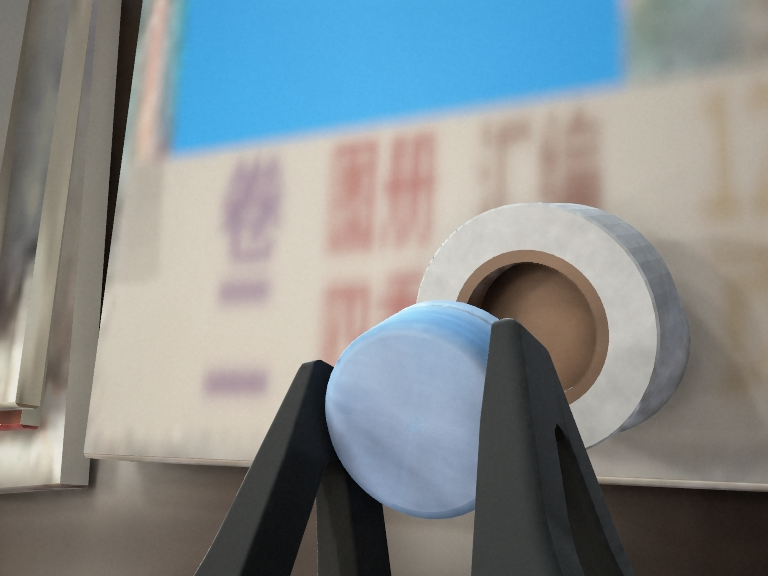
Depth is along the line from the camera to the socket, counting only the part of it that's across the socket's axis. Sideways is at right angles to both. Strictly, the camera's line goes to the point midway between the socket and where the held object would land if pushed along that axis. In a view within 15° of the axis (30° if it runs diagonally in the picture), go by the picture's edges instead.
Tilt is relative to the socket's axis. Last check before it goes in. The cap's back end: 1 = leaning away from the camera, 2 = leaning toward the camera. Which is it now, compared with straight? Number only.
2
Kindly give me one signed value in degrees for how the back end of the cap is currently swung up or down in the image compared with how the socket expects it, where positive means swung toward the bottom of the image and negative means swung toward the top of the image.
+8°
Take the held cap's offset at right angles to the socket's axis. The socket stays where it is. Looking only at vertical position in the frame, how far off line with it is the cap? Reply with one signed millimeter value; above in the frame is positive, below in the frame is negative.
-5 mm
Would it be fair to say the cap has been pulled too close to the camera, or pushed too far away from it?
pulled
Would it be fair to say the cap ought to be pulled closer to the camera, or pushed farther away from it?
pushed
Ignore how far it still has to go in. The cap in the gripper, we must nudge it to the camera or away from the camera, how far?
Away from the camera, 6 mm.
